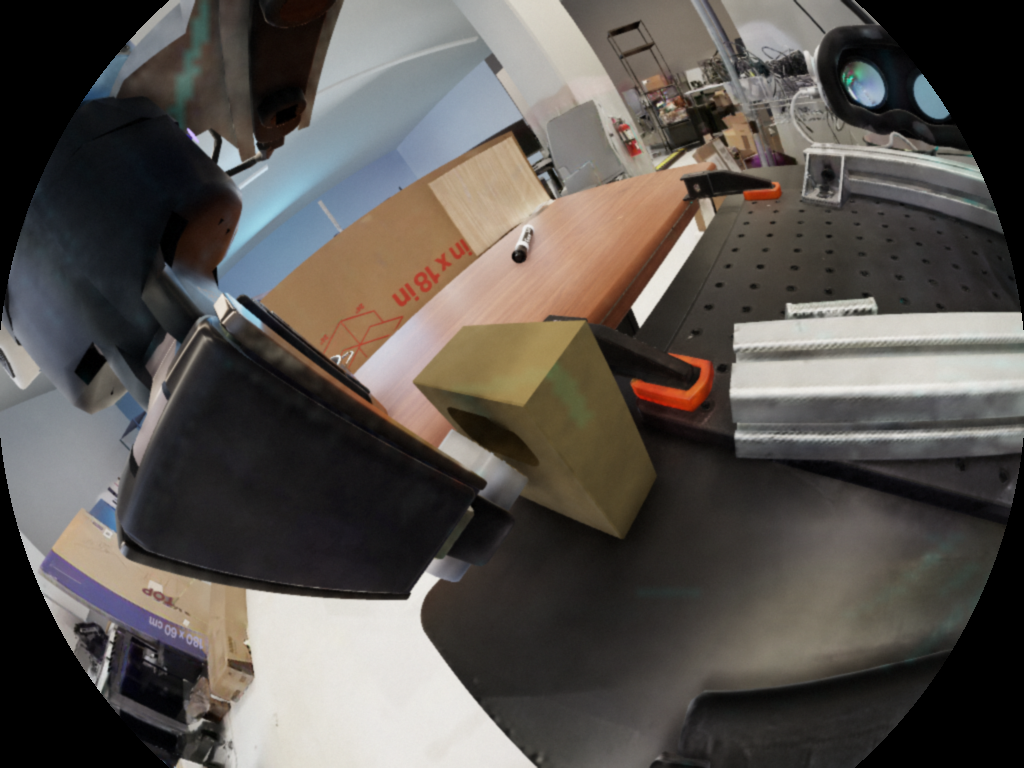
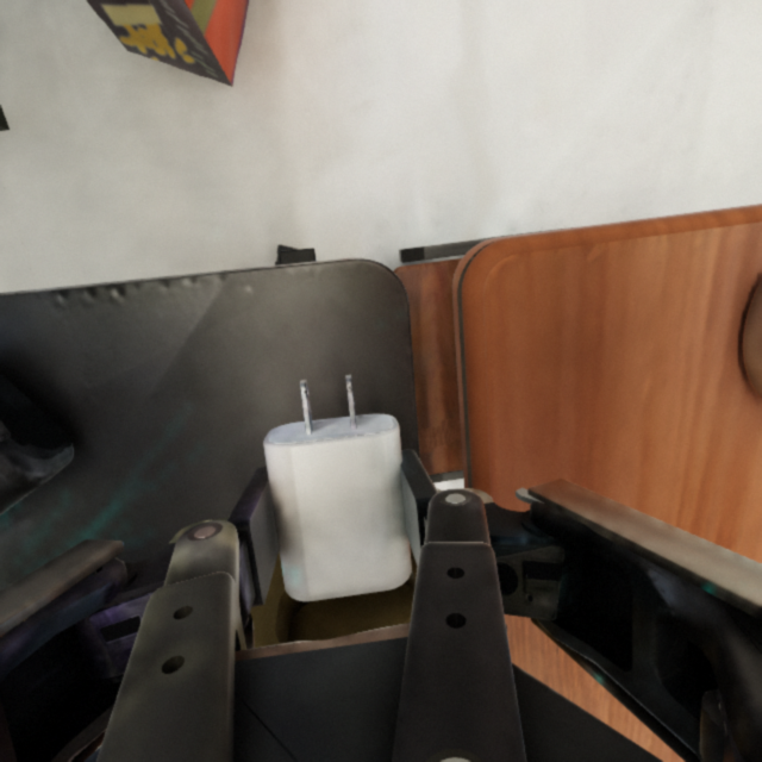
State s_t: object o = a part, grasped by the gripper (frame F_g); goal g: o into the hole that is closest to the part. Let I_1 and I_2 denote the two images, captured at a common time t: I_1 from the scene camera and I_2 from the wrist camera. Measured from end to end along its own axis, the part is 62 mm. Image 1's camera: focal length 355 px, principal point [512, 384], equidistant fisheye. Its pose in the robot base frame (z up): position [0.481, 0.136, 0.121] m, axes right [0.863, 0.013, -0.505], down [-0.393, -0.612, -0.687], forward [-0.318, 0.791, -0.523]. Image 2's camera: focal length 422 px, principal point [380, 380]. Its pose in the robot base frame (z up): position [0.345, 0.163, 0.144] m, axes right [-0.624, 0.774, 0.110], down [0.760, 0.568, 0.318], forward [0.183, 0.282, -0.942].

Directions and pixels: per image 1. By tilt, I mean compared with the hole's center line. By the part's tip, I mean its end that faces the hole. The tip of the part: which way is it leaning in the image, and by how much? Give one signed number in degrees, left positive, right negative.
3°

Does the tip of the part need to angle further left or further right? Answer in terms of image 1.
Further right

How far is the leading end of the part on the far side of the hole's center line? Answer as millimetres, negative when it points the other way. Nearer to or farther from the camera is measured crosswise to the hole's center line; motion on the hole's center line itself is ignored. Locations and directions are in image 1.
5.0

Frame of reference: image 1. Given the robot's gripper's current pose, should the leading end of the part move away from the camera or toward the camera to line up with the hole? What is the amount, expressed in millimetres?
Toward, 5.0 mm

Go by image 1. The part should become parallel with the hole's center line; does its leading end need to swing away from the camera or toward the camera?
Away

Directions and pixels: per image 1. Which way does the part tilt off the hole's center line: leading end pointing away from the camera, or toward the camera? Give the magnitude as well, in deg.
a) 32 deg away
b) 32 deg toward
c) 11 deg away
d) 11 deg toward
d
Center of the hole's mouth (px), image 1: [490, 436]
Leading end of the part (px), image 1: [488, 452]
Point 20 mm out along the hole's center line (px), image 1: [458, 478]
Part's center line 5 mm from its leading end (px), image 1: [481, 463]
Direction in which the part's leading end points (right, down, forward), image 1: [0.55, -0.80, 0.23]
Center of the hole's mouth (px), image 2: [346, 598]
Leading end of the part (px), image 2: [349, 571]
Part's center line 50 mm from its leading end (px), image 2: [330, 417]
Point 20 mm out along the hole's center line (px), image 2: [331, 545]
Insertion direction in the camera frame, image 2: [0.19, 0.92, 0.33]
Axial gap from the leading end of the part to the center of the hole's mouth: 4.3 mm
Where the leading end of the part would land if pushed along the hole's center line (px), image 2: [352, 582]
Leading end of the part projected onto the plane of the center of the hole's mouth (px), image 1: [495, 444]

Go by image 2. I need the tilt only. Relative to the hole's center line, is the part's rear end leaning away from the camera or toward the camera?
Away

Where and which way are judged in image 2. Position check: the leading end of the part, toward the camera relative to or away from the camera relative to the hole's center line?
Away

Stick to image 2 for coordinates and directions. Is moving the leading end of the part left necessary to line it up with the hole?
Yes

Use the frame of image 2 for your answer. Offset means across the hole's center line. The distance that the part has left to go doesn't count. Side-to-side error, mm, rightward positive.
2.9 mm
